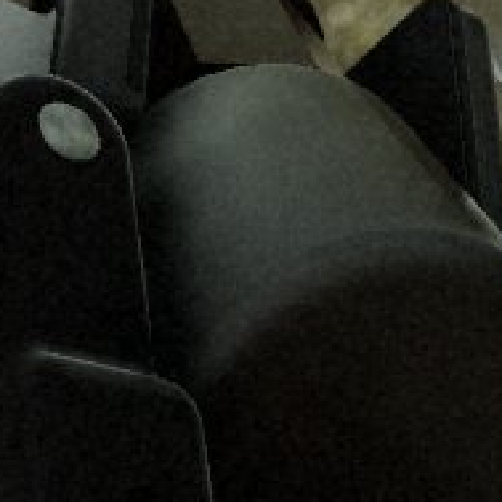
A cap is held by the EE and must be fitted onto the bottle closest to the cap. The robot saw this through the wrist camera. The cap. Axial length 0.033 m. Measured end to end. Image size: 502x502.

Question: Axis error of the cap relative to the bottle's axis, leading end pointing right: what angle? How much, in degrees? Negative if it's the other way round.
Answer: -4.2

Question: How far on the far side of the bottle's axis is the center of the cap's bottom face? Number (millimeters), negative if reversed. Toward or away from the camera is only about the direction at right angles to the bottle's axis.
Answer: 2

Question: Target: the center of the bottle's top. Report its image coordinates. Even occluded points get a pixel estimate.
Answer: (241, 195)

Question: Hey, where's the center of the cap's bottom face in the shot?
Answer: (250, 232)

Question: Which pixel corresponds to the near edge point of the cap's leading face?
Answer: (185, 76)

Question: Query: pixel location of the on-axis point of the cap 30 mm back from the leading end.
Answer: (367, 428)

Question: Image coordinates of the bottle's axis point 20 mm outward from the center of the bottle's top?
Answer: (294, 320)

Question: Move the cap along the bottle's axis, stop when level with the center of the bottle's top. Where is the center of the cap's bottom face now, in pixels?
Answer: (246, 221)

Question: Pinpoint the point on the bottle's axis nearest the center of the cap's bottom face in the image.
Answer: (245, 206)

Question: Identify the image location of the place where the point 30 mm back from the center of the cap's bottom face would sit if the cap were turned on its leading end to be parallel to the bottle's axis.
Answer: (338, 443)

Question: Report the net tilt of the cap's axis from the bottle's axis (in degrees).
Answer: 4.2°
